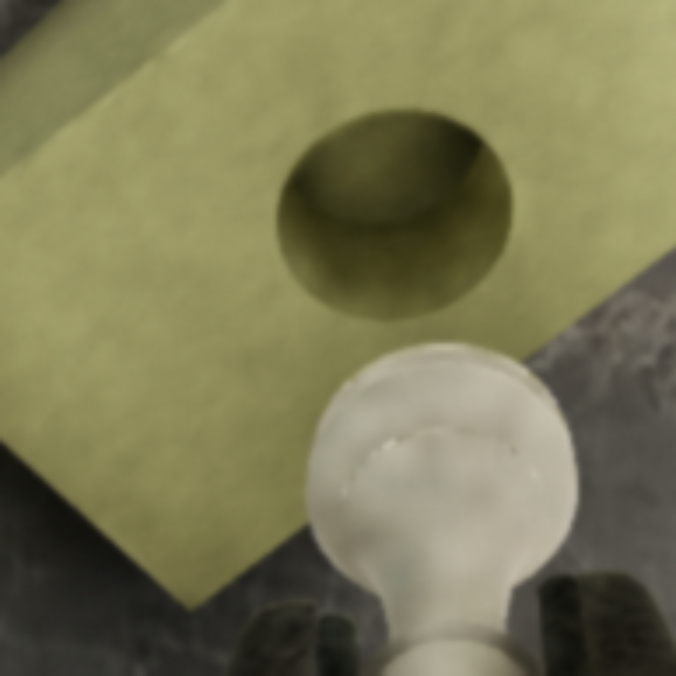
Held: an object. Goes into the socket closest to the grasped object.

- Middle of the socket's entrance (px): (395, 217)
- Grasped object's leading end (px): (441, 448)
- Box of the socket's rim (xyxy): [276, 108, 512, 321]
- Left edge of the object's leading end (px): (313, 468)
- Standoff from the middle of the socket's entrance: 3.4 cm
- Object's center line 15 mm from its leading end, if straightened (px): (470, 610)
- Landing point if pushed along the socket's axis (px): (395, 196)
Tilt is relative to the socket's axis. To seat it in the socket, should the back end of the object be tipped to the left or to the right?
right
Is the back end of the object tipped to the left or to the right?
left
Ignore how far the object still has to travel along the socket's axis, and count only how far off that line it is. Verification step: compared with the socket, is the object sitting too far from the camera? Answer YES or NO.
NO
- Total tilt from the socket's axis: 6°
